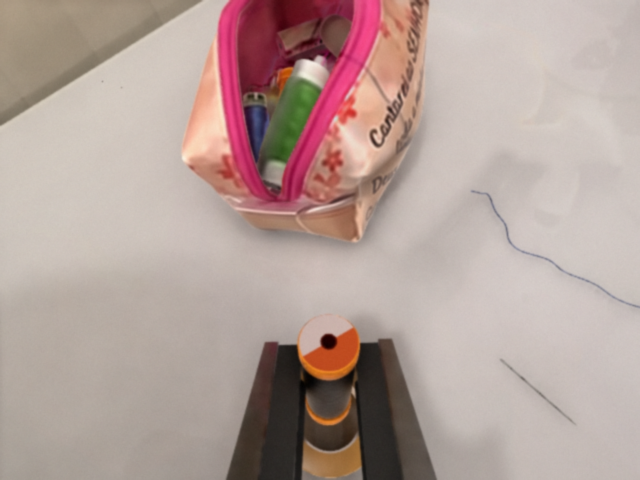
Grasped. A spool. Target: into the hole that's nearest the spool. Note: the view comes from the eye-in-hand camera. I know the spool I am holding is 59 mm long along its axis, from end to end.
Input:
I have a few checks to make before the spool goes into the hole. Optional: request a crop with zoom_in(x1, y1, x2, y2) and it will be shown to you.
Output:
zoom_in(240, 320, 400, 480)
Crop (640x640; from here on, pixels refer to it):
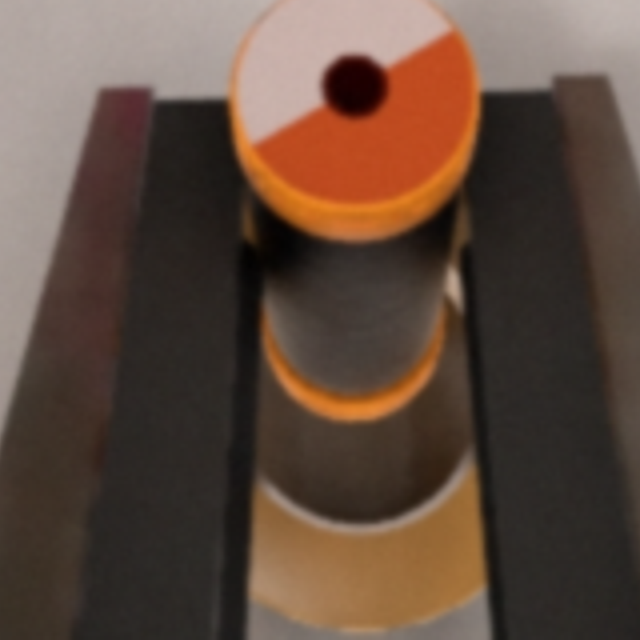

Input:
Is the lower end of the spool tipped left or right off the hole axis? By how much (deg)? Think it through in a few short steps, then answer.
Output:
Lower end at (352, 326)
50 mm back along its center line: (354, 132)
If it were straight, that would be at (351, 286)
The difference has a component of 4.4 px right
At about 13.82 px/mm, that's 4.4 / 13.82 = 0.3 mm
Its rear end leans asin(0.3 / 50) = 0° that way
Answer: 0°

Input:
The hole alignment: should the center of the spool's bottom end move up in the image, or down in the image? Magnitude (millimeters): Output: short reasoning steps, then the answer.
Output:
Lower end at (352, 326), hole at (353, 371)
Gap along the axis ≈ 3.1 mm
Pushed straight in, it lands at (352, 327)
Its miss has a component of 43.7 px up in the image
Scale that way ≈ 10.82 px/mm
Offset = 43.7 / 10.82 = 4.0 mm
Answer: Down, 4.0 mm

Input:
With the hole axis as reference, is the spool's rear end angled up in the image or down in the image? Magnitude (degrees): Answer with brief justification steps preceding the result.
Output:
Lower end at (352, 326)
50 mm back along its center line: (354, 132)
If it were straight, that would be at (351, 286)
The difference has a component of 155.6 px up in the image
At about 14.44 px/mm, that's 155.6 / 14.44 = 10.8 mm
Its rear end leans asin(10.8 / 50) = 12° that way, so its lower end points down in the image
Answer: Up, 12°
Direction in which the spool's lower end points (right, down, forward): [0.01, 0.60, 0.80]
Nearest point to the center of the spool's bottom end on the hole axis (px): (353, 370)
